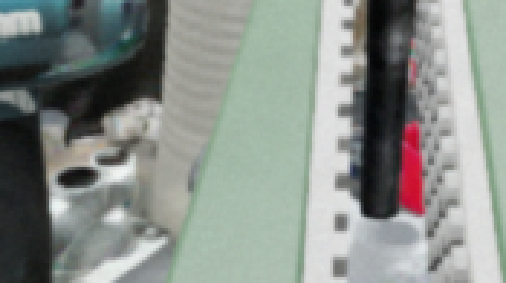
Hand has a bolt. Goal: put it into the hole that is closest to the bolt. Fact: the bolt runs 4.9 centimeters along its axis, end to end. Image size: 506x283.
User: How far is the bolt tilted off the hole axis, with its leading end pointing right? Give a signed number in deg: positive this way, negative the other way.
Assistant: 3
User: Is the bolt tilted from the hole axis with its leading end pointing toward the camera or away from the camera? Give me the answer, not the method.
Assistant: Away
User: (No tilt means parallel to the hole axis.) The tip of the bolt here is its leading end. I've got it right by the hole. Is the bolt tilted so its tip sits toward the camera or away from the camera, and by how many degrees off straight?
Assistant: Tip away from the camera, 15°
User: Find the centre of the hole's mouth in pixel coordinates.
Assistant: x=396, y=231
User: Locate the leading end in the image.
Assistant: x=379, y=214
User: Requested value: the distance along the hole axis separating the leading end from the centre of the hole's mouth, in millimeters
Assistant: 1 mm
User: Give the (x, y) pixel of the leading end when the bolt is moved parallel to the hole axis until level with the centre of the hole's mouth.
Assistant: x=378, y=222
